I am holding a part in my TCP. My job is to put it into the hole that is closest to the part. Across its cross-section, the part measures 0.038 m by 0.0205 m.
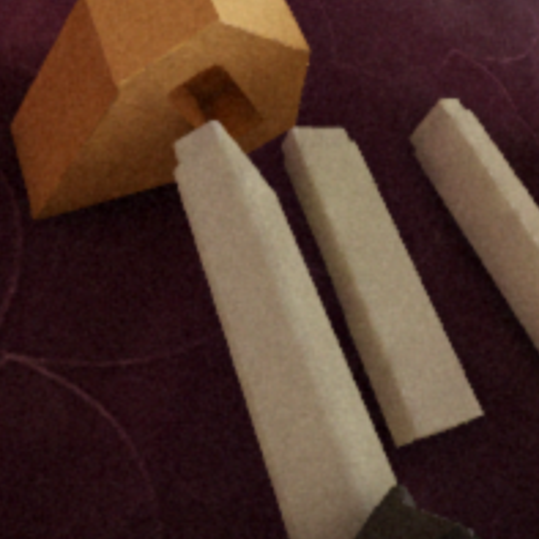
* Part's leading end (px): (219, 160)
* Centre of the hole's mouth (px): (217, 109)
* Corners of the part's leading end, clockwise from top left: (170, 144), (215, 118), (261, 174), (222, 196)
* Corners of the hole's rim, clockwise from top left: (161, 96), (218, 60), (265, 120), (217, 149)
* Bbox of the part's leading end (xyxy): [170, 118, 261, 196]
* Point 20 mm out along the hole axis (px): (236, 153)
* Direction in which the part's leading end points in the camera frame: [-0.34, -0.82, 0.46]
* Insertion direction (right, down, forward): [-0.37, -0.87, 0.34]
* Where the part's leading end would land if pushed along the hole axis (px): (196, 103)
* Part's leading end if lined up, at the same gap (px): (241, 164)
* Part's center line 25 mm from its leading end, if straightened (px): (244, 223)
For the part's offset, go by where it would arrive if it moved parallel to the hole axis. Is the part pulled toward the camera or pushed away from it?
pulled
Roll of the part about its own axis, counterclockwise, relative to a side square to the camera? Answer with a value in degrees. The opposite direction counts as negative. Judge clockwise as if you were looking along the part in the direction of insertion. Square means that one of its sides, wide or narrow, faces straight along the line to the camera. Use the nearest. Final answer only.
15
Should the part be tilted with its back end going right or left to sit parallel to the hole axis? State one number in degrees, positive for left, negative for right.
-1
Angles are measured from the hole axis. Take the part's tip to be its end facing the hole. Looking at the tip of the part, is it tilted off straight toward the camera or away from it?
Away
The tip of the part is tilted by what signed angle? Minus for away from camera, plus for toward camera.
-7°
